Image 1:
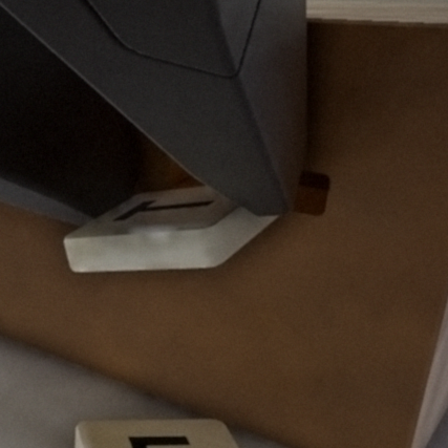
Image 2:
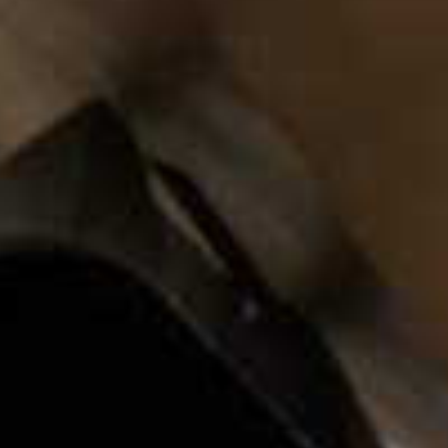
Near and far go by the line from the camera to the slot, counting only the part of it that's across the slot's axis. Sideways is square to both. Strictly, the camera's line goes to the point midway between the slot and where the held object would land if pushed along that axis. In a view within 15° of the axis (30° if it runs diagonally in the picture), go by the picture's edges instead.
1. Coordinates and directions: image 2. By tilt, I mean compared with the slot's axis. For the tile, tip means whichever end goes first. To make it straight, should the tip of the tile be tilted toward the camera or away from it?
The tip should be tilted 3° away from the camera.
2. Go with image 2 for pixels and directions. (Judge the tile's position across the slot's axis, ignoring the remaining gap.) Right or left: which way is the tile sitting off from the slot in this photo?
left
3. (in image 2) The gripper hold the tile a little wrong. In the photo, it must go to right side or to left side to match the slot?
Right side
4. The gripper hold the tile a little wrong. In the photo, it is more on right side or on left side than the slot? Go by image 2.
Left side
